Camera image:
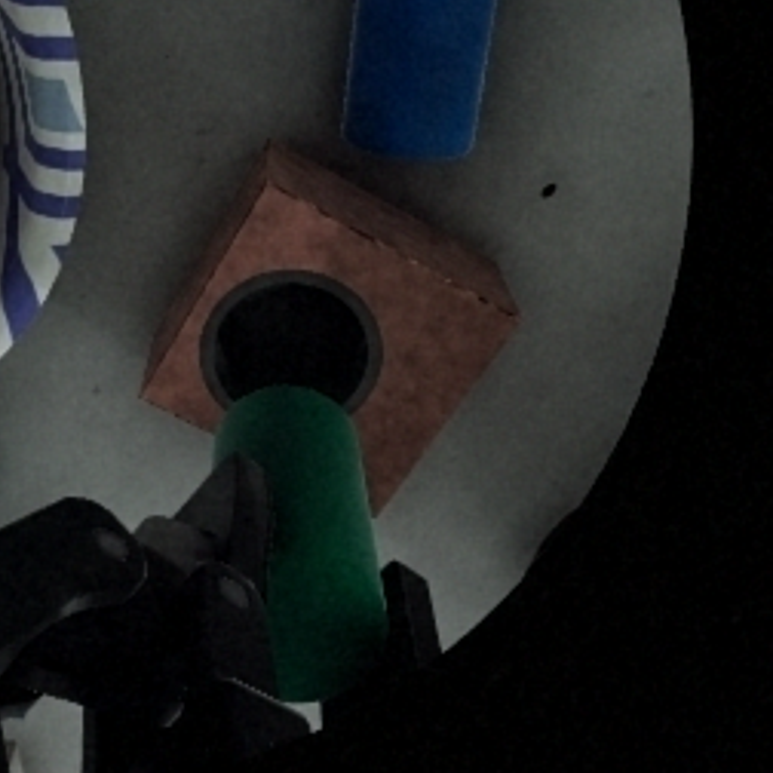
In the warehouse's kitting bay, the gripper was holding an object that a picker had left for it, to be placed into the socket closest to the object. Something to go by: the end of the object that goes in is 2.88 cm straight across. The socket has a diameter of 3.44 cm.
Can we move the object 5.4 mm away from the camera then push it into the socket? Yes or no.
No. That move goes the wrong way. Move the object 5.4 mm toward the camera. Then guide it straight in.
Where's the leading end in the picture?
[285, 449]
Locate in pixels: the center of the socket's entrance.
[290, 355]
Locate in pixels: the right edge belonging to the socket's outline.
[368, 354]
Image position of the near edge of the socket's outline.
[289, 283]
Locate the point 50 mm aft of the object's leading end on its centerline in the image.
[290, 594]
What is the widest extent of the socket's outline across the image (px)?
155 px
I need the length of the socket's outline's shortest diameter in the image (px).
139 px
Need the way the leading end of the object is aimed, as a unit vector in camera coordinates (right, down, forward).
[0.08, -0.40, 0.91]
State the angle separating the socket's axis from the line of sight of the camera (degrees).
25 degrees
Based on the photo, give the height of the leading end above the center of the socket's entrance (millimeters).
33.3 mm
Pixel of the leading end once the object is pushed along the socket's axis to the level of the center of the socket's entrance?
[285, 377]
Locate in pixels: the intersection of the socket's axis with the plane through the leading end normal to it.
[290, 425]
